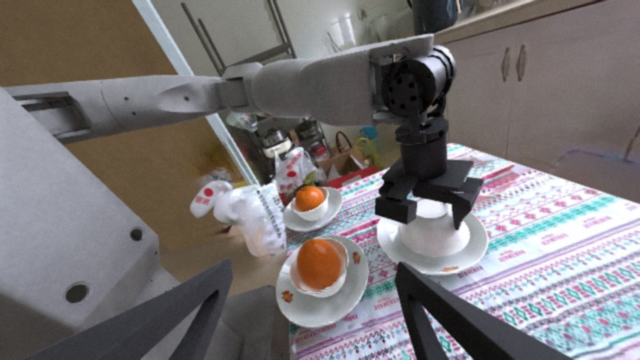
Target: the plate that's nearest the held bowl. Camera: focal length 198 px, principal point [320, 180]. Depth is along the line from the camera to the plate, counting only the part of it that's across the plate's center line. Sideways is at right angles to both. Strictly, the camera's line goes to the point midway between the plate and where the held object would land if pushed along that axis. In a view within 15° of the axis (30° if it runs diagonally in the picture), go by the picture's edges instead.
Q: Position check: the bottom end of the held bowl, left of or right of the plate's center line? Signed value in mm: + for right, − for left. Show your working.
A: Lower end at [431, 230], plate at [425, 229]
Gap along the axis ≈ 3.6 mm
Pushed straight in, it lands at [431, 231]
Its miss has a component of 5.7 px right
Scale that way ≈ 0.62 px/mm
Offset = 5.7 / 0.62 = 9.2 mm
=> 9.2
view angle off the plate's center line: 43°
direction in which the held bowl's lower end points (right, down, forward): [0.33, 0.82, 0.47]
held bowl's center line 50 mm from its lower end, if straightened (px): [428, 209]
